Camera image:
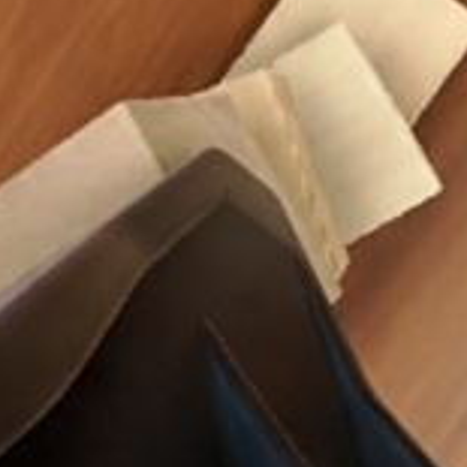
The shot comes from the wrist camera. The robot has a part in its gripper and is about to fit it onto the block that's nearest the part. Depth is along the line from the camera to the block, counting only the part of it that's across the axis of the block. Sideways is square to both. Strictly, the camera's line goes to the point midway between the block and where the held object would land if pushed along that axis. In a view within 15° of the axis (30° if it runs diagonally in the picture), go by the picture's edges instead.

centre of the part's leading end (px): (190, 248)
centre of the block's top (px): (201, 209)

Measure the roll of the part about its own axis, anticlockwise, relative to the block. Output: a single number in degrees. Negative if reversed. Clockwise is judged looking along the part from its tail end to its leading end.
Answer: +11.3

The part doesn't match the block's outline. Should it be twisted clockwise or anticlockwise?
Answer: clockwise
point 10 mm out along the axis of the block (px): (181, 216)

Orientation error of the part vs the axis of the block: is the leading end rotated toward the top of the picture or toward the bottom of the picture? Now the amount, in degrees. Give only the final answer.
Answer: 0.4° up

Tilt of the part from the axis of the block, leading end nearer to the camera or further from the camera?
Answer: nearer

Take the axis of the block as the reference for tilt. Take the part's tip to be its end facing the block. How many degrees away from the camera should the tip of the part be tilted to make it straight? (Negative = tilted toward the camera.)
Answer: 9.3°
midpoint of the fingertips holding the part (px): (116, 243)
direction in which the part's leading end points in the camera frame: [0.30, -0.04, 0.95]
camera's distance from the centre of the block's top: 11.9 cm

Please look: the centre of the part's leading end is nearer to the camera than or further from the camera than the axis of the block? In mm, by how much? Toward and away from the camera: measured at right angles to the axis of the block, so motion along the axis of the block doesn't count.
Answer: 2.7 mm further

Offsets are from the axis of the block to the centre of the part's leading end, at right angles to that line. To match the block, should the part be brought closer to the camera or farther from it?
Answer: Closer
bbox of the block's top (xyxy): [69, 65, 343, 344]

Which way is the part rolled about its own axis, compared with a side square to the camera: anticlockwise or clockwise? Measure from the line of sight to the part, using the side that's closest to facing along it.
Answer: anticlockwise
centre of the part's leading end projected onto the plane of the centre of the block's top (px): (196, 245)
